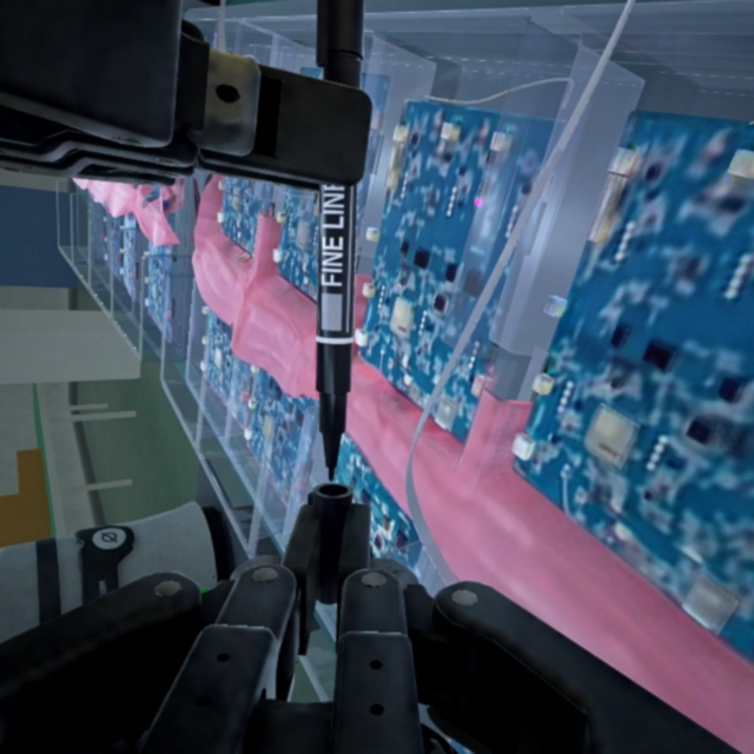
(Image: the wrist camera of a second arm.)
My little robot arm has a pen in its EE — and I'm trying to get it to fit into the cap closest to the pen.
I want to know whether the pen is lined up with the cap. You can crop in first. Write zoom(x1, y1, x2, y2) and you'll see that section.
zoom(270, 370, 410, 510)
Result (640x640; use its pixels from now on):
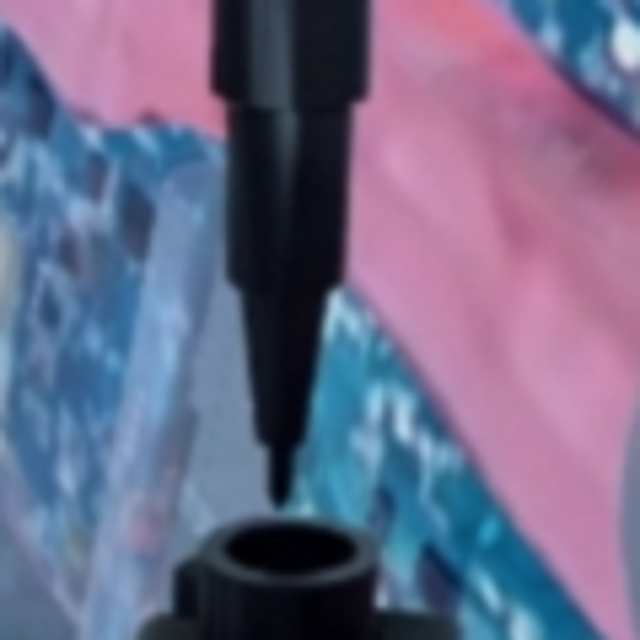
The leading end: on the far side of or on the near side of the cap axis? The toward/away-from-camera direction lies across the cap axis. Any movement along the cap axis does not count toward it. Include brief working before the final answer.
Leading end at (279, 508), cap at (290, 550)
Gap along the axis ≈ 0.8 mm
Pushed straight in, it lands at (278, 520)
Its miss has a component of 29.1 px to the far side
Scale that way ≈ 6.55 px/mm
Offset = 29.1 / 6.55 = 4.4 mm
Answer: far side
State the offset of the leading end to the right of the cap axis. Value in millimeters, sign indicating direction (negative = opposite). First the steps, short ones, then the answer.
Leading end at (279, 508), cap at (290, 550)
Gap along the axis ≈ 0.8 mm
Pushed straight in, it lands at (278, 520)
Its miss has a component of 12.5 px left
Scale that way ≈ 16.45 px/mm
Offset = 12.5 / 16.45 = 0.8 mm
Answer: -0.8
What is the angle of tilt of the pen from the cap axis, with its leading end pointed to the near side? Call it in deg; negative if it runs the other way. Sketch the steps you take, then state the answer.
If it were straight, the pen would be seen about 67° from end-on
It's seen about 67° from end-on
Its tail end leans 67 - 67 = 0°
Answer: 0
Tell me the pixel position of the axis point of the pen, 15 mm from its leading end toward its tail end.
(285, 276)
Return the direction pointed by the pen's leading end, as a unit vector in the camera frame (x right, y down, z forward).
[-0.04, 0.98, 0.21]
